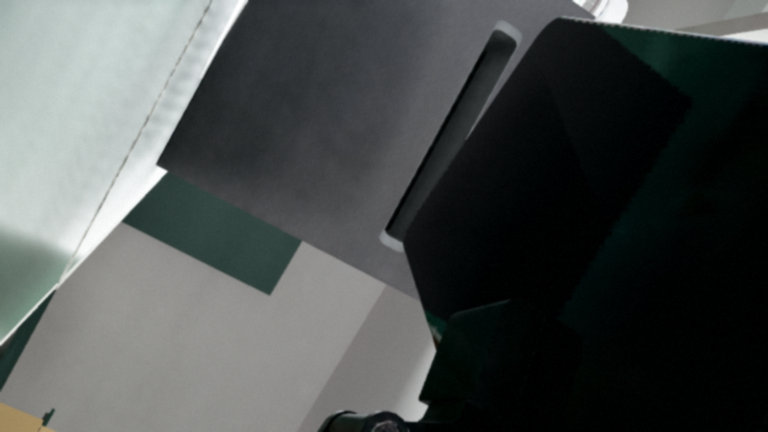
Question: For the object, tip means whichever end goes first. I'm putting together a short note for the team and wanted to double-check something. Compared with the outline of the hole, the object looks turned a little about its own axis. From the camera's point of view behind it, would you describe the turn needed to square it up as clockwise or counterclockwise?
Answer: Counterclockwise
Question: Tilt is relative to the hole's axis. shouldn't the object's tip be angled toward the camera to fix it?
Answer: yes
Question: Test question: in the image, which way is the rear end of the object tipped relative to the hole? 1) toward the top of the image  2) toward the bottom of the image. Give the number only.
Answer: 2
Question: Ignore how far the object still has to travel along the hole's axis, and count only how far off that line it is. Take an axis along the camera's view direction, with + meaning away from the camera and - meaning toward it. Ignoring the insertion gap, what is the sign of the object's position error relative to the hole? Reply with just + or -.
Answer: -
